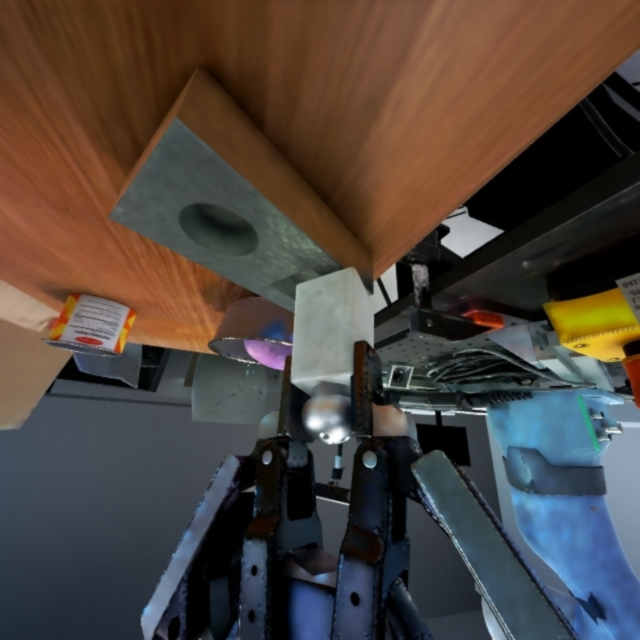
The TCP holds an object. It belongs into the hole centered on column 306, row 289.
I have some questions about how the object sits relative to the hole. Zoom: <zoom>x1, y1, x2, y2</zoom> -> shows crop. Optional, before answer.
<zoom>220, 210, 540, 530</zoom>
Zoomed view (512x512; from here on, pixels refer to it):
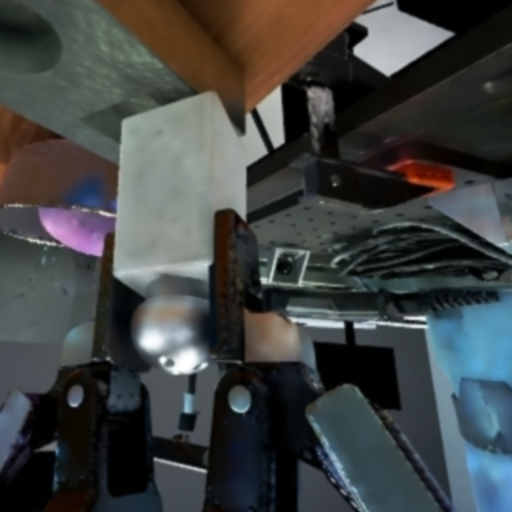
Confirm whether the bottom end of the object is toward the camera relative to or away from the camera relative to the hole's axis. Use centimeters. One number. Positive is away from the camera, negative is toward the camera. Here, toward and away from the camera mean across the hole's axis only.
-1.62
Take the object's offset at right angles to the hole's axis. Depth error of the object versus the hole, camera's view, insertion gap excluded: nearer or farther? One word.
nearer
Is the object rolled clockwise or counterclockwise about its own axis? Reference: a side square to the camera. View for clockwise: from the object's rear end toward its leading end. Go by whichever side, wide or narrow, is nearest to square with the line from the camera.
Counterclockwise
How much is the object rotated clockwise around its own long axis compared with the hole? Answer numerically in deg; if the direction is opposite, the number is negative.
10
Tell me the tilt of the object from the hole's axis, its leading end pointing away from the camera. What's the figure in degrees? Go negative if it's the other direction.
15
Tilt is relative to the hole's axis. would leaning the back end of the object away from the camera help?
yes
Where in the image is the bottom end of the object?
(186,136)
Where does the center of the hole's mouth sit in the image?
(138,126)
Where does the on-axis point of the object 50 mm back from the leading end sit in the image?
(181,265)
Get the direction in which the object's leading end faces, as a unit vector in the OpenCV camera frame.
[0.07, -0.81, 0.59]
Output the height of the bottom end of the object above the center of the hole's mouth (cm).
1.11 cm
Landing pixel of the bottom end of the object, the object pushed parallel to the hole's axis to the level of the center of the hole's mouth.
(187,110)
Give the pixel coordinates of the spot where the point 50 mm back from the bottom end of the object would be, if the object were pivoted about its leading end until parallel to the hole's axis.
(178,276)
